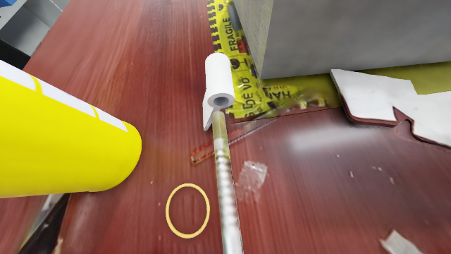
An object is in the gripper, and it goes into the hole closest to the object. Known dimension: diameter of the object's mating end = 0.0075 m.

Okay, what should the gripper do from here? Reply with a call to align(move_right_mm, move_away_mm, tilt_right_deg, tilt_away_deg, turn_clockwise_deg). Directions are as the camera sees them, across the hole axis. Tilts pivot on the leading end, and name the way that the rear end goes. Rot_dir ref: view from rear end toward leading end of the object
align(2.7, 0.4, -2, 6, 0)
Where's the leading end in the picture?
[217, 114]
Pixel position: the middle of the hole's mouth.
[221, 101]
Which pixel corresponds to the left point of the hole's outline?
[213, 102]
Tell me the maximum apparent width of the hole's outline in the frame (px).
16 px
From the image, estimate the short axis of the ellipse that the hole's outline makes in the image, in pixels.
9 px
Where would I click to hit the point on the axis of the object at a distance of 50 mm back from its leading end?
[230, 220]
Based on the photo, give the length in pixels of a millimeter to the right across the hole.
1.7
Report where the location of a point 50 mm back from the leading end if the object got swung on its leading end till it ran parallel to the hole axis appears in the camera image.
[226, 217]
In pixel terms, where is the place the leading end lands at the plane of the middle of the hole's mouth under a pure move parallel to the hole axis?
[216, 101]
